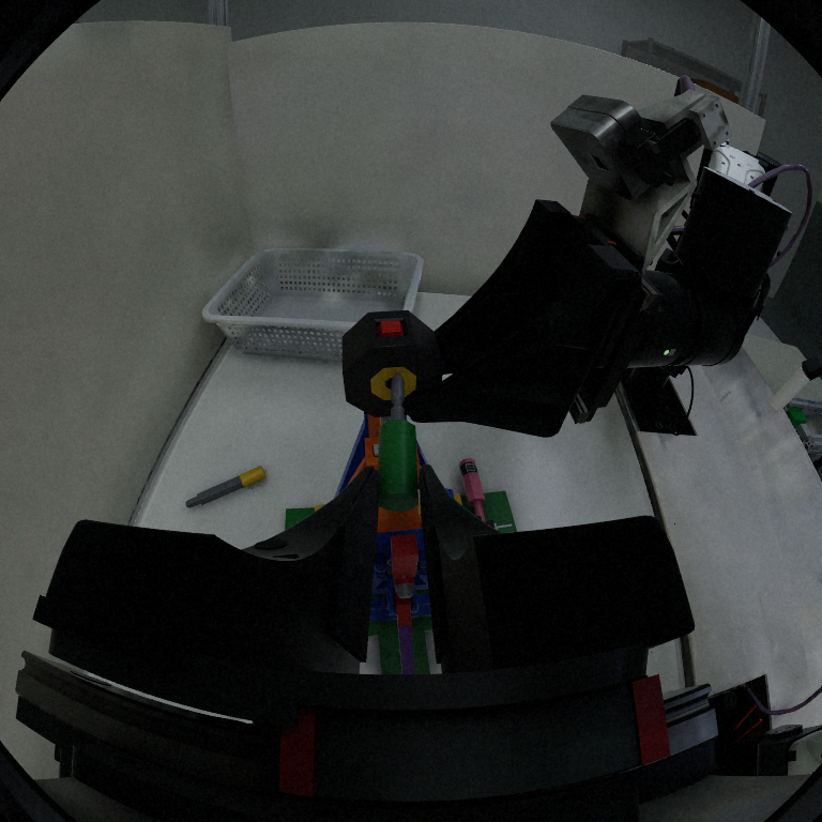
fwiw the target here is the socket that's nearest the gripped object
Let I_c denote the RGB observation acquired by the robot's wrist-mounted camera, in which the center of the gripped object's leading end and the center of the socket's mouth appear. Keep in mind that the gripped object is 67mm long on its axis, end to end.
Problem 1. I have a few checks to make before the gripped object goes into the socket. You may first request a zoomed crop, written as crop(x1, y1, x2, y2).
crop(350, 330, 460, 440)
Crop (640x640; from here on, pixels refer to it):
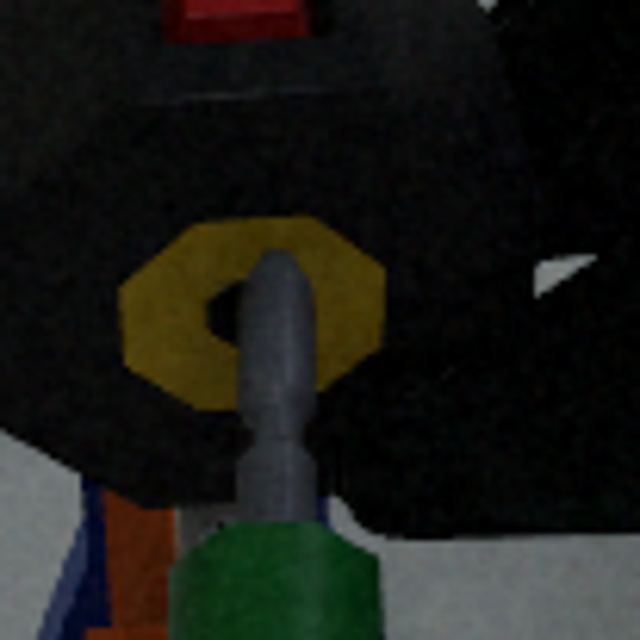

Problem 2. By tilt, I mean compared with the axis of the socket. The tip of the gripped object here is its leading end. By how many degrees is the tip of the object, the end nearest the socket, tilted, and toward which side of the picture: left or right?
7° to the right

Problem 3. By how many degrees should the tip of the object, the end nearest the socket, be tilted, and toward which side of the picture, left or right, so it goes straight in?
7° to the left

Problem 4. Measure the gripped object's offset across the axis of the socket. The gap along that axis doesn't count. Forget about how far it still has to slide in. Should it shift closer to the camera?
No

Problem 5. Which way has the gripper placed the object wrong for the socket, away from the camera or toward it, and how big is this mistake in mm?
Toward the camera, 6.8 mm.

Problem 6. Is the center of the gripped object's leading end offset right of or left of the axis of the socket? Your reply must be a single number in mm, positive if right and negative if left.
2.7

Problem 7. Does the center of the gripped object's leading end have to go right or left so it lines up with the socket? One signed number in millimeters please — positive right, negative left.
-2.7

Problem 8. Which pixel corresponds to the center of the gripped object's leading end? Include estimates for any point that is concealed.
(276, 259)

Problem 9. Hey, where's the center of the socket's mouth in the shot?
(253, 315)

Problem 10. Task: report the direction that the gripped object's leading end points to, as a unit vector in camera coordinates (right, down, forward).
[-0.02, -0.76, 0.65]

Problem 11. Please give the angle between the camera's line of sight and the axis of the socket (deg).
45°

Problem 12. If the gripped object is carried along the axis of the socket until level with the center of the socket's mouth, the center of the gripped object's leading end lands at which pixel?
(275, 252)

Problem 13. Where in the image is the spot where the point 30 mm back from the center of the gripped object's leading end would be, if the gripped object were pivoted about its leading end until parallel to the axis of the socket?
(325, 541)

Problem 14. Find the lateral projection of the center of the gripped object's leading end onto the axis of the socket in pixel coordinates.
(254, 322)
